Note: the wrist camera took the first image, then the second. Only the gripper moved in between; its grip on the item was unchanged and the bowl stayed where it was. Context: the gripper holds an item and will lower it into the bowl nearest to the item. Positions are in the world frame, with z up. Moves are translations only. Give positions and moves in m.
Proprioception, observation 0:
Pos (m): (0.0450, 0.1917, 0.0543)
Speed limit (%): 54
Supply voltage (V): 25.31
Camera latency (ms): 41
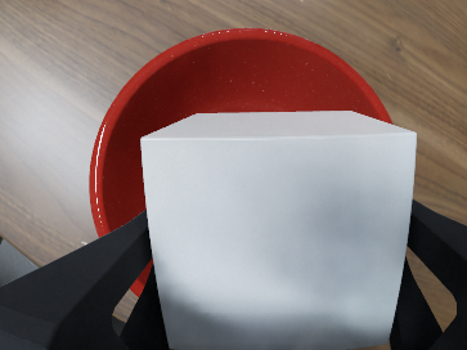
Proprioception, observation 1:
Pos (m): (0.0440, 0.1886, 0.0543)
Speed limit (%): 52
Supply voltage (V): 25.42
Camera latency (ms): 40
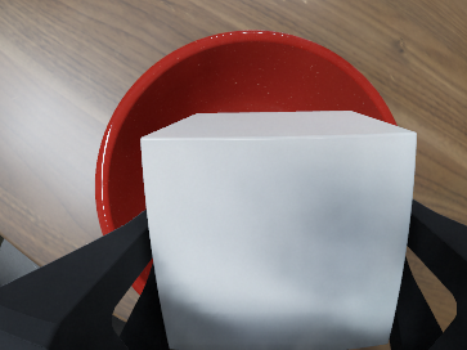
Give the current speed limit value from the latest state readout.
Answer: 52%

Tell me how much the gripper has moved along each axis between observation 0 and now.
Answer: (-0.0010, -0.0031, 0.0000)
